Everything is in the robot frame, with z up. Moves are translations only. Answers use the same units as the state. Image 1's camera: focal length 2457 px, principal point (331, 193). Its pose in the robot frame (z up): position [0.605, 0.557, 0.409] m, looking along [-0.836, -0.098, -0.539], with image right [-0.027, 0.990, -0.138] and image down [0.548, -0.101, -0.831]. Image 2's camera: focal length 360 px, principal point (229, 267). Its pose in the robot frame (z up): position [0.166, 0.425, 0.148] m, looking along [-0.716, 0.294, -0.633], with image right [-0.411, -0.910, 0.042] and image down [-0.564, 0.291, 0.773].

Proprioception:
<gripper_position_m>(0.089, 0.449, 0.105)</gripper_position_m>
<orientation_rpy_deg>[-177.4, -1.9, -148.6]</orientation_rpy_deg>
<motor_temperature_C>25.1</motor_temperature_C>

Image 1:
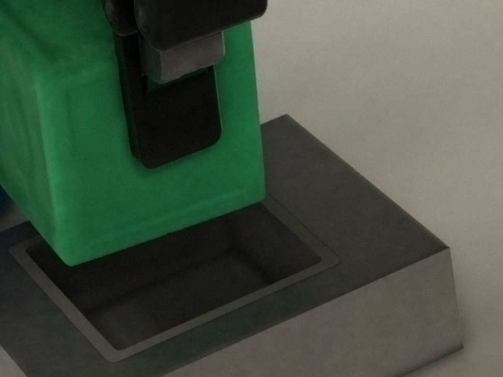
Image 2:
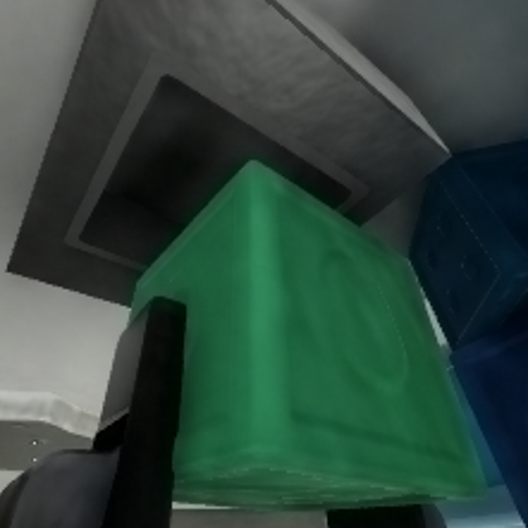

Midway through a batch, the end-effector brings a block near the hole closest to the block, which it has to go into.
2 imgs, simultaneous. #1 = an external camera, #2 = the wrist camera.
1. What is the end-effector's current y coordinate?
0.449
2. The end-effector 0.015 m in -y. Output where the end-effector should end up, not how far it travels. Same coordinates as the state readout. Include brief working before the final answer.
Now at (0.089, 0.449, 0.105)
Move by (0.000, -0.015, 0.000)
x: 0.089 + 0.000 = 0.089
y: 0.449 - 0.015 = 0.434
z: 0.105 + 0.000 = 0.105
So: (0.089, 0.434, 0.105)
